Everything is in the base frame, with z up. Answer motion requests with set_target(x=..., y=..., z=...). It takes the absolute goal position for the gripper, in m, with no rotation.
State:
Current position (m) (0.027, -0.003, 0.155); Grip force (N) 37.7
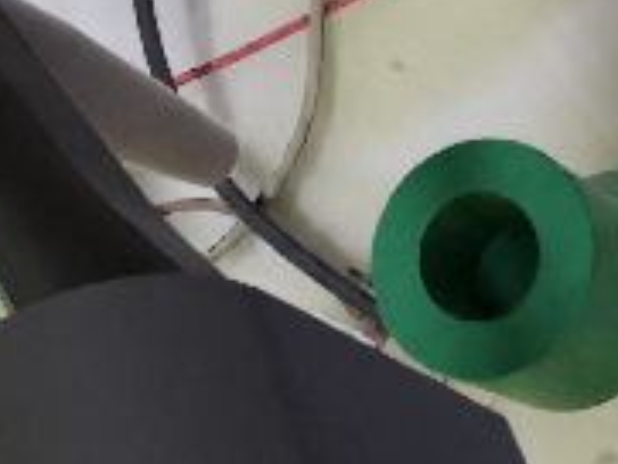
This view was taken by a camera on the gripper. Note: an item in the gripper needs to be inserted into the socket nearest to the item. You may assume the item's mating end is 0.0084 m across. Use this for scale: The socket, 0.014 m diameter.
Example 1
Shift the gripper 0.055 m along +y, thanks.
set_target(x=0.027, y=0.052, z=0.155)
